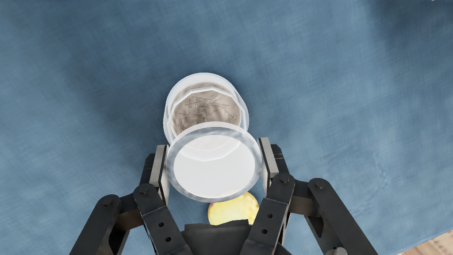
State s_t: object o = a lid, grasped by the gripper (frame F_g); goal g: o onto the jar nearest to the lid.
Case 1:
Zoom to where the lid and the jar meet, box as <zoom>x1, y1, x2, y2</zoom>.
<zoom>150, 40, 340, 230</zoom>
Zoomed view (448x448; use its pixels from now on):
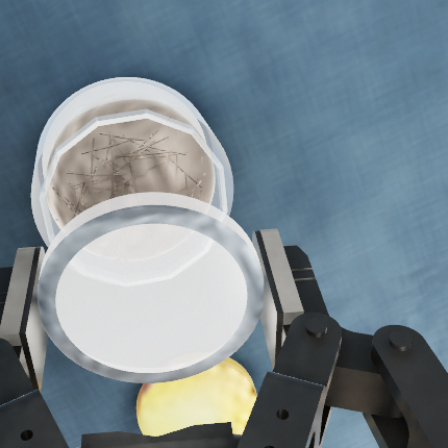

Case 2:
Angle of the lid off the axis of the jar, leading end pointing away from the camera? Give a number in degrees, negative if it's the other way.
-7

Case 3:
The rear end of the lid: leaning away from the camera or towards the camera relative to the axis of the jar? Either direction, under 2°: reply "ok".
Away

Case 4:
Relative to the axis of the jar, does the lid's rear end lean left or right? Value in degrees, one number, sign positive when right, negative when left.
-6

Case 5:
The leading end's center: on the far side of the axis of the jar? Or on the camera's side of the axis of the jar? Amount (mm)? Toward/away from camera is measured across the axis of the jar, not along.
Far side, 17.4 mm

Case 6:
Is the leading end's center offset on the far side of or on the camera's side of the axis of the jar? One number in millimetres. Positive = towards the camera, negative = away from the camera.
-17.4
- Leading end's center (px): (151, 287)
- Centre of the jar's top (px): (136, 204)
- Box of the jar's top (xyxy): [39, 113, 228, 287]
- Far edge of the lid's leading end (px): (170, 365)
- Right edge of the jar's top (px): (228, 184)
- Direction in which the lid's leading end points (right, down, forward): [-0.07, -0.52, 0.85]
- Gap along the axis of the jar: 18.1 mm
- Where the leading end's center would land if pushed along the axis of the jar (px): (144, 256)
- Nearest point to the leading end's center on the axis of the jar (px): (142, 232)
